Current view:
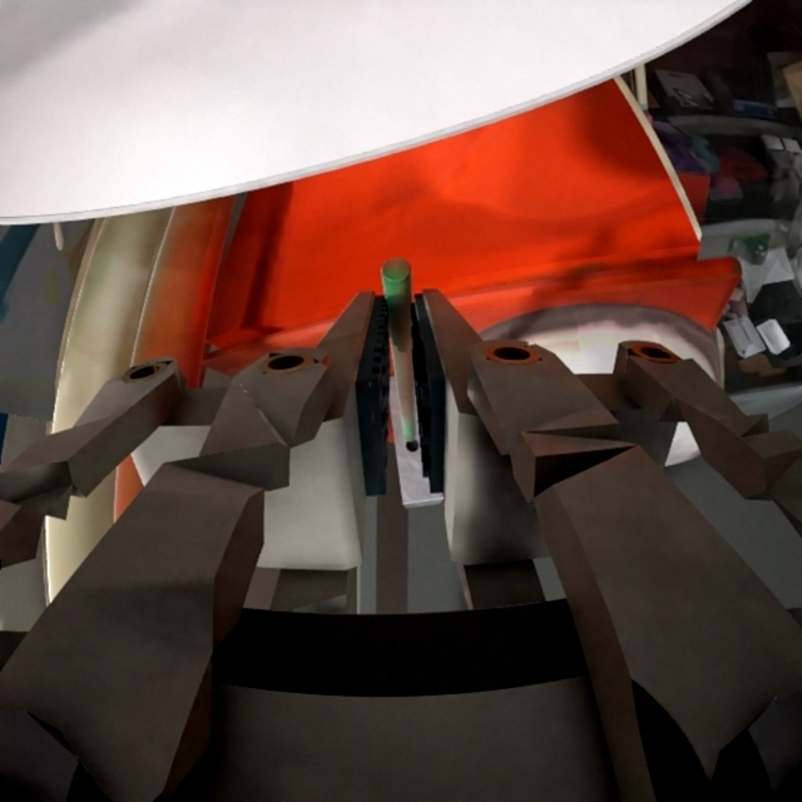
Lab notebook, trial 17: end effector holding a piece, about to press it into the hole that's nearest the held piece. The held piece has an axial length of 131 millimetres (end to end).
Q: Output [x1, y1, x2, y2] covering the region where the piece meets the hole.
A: [340, 360, 470, 490]
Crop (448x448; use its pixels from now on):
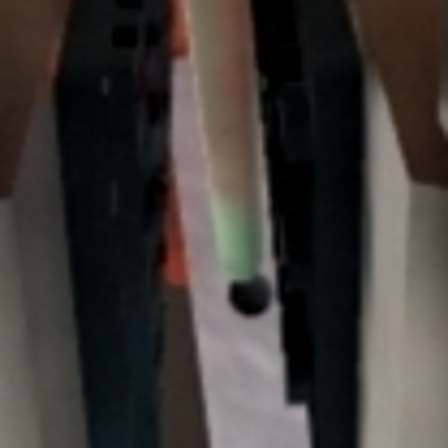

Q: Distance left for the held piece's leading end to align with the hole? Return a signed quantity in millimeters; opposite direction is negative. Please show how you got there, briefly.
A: Leading end at (240, 258), hole at (250, 294)
Gap along the axis ≈ 25.4 mm
Pushed straight in, it lands at (244, 291)
Its miss has a component of 5.9 px left
Scale that way ≈ 6.04 px/mm
Offset = 5.9 / 6.04 = 1.0 mm
=> -1.0

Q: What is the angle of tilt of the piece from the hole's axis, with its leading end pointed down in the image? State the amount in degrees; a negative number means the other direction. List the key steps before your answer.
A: Leading end at (240, 258)
50 mm back along its center line: (230, 138)
If it were straight, that would be at (229, 164)
The difference has a component of 26.1 px up in the image
At about 8.36 px/mm, that's 26.1 / 8.36 = 3.1 mm
Its rear end leans asin(3.1 / 50) = 4° that way, so its leading end points down in the image
=> 4
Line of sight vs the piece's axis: 16°
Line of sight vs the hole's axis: 11°
